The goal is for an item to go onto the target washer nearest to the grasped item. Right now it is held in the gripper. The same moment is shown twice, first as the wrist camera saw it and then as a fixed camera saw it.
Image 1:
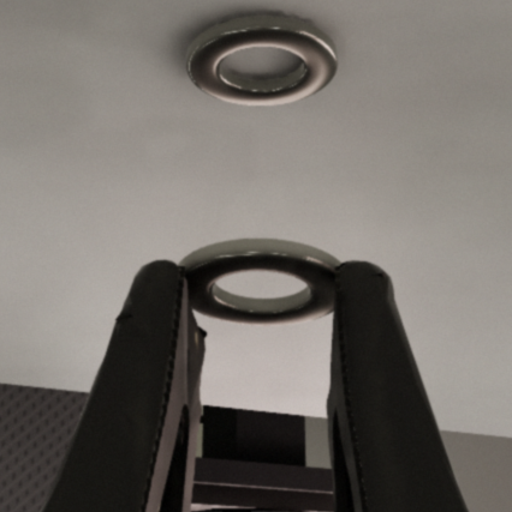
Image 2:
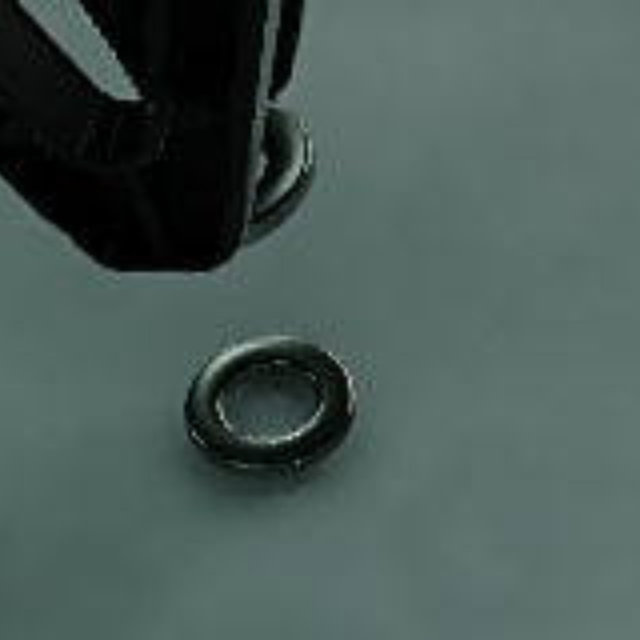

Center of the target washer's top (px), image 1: x=261, y=71
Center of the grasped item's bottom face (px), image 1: x=261, y=277
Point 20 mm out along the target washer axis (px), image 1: x=263, y=214
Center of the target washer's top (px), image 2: x=268, y=398
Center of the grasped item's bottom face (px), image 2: x=214, y=186
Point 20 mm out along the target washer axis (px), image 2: x=251, y=259
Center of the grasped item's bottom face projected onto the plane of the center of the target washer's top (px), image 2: x=245, y=398
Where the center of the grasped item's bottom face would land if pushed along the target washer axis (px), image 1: x=259, y=60
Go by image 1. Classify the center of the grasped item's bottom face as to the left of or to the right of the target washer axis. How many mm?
Left, 0.3 mm
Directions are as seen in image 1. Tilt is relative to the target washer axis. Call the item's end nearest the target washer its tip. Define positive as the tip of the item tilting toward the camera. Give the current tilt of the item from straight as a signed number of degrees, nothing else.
-7
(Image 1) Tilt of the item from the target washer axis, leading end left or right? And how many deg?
Right, 1 degree
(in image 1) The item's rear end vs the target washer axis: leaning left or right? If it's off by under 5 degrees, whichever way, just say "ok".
ok
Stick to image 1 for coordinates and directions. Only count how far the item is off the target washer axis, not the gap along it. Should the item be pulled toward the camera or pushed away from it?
pushed
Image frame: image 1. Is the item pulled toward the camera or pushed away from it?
pulled
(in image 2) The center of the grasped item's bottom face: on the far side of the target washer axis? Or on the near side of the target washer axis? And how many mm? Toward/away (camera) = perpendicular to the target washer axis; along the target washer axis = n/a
Far side, 0.7 mm
